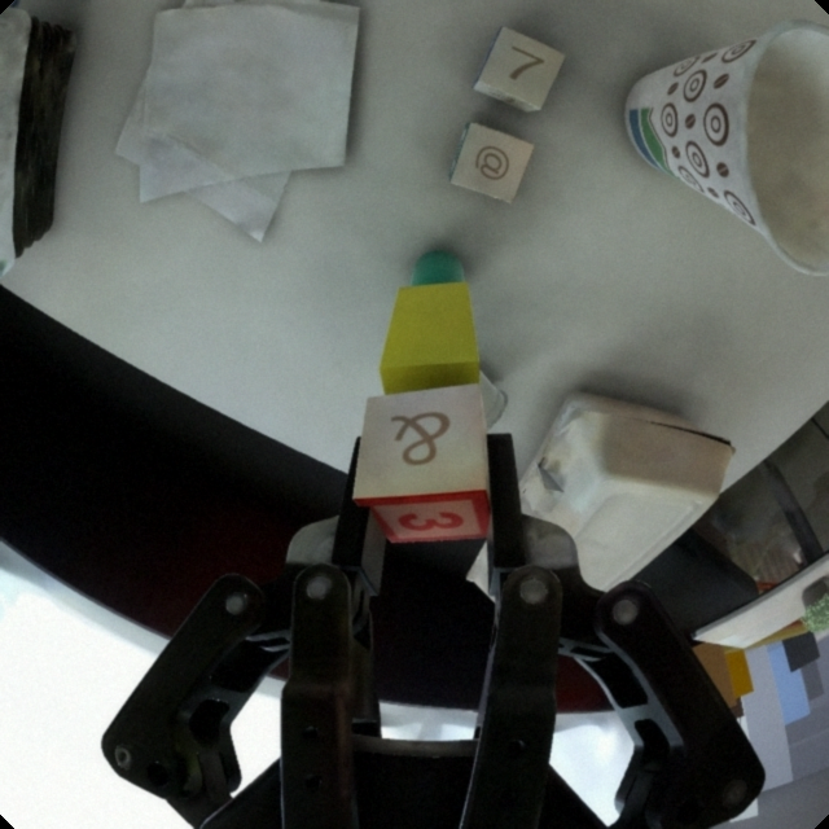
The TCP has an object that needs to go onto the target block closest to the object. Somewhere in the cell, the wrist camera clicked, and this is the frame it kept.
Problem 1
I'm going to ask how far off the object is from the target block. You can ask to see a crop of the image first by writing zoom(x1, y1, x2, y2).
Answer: zoom(280, 320, 550, 590)
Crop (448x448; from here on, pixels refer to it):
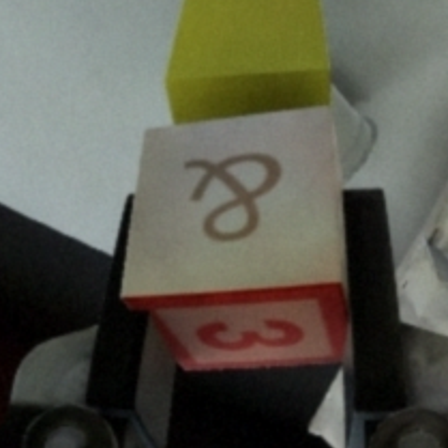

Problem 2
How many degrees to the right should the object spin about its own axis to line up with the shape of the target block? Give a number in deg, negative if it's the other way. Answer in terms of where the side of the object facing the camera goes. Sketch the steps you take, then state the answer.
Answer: Across its leading end, its midline runs from [171, 180] to [340, 161]
Matched to the target block, that would run from [168, 175] to [341, 166]
So it's rolled about 6° to the left
Final answer: 6

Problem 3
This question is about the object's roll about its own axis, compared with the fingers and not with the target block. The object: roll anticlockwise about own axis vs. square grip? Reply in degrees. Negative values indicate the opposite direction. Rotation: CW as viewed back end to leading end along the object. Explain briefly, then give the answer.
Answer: Across its leading end, its midline runs from [171, 180] to [340, 161]
Square in the fingers, that would run from [168, 173] to [341, 168]
So it's rolled about 8° anticlockwise
Final answer: 8

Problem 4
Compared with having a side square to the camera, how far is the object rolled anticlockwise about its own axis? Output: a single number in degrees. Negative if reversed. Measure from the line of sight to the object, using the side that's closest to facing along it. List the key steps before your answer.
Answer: Across its leading end, its midline runs from [171, 180] to [340, 161]
Square to the camera, that would run from [167, 169] to [340, 172]
So it's rolled about 12° anticlockwise
Final answer: 12

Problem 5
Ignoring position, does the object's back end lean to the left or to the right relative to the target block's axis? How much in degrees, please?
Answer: Right, 1 deg

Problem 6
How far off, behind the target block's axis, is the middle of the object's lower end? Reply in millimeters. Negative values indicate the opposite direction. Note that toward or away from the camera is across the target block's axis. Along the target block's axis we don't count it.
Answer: 0.3

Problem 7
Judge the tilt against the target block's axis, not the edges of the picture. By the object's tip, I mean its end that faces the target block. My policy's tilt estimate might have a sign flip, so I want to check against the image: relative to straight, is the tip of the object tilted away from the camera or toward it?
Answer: The tip is tilted toward the camera.

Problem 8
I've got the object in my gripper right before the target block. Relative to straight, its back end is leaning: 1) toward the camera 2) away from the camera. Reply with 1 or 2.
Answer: 2

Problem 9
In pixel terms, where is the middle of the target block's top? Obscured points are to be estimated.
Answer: [254, 140]

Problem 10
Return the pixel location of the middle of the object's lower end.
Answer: [253, 171]

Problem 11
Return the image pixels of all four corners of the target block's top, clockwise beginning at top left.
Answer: [161, 80], [331, 68], [334, 193], [188, 201]

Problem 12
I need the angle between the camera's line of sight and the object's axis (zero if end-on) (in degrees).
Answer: 54 deg

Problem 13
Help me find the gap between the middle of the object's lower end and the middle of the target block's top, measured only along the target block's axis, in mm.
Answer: 8.0 mm

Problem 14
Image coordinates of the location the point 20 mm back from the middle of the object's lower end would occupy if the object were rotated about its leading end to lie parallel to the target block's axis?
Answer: [250, 259]

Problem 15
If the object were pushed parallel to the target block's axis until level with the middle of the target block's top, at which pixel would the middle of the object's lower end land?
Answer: [254, 141]

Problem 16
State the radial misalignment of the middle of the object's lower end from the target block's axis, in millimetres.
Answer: 0.4 mm
